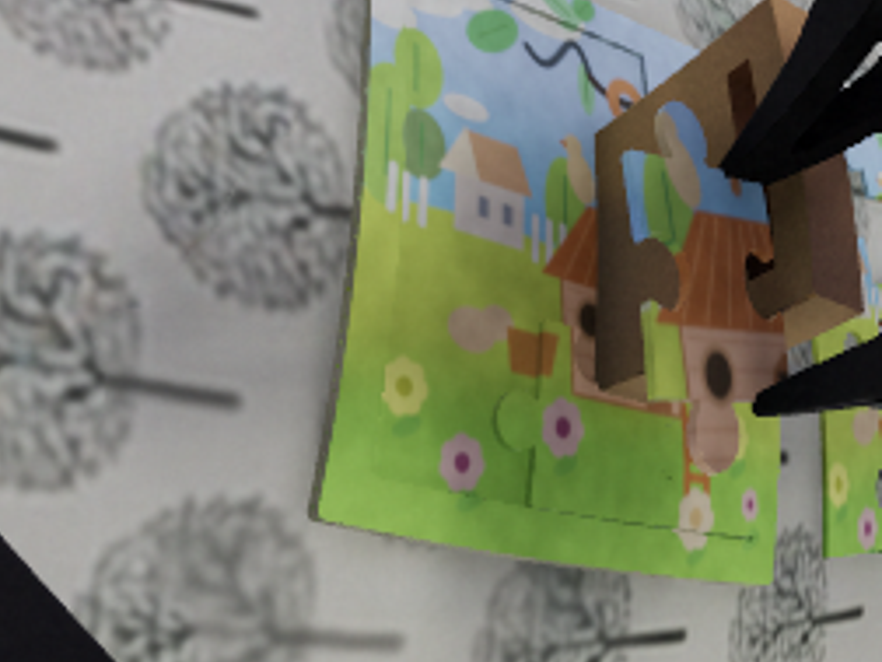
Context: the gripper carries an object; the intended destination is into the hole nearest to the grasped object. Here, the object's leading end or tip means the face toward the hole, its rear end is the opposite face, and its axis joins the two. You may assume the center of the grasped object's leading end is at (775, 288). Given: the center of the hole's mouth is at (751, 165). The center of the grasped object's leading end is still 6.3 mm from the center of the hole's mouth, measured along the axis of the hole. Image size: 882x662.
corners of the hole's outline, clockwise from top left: (726, 75), (749, 57), (775, 267), (747, 281)
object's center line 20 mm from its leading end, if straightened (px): (712, 265)
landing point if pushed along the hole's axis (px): (793, 294)

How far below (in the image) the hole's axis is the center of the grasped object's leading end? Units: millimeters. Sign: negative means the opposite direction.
19.5

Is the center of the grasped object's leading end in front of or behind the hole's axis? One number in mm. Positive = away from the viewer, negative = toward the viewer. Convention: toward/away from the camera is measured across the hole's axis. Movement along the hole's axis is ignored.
-25.4

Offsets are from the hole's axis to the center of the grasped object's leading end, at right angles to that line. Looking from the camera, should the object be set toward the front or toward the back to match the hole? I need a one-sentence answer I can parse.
It should be set toward the back.

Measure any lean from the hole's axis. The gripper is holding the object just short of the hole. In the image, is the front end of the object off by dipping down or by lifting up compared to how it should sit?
up

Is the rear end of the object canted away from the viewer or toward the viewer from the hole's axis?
toward
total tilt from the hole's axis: 8 degrees
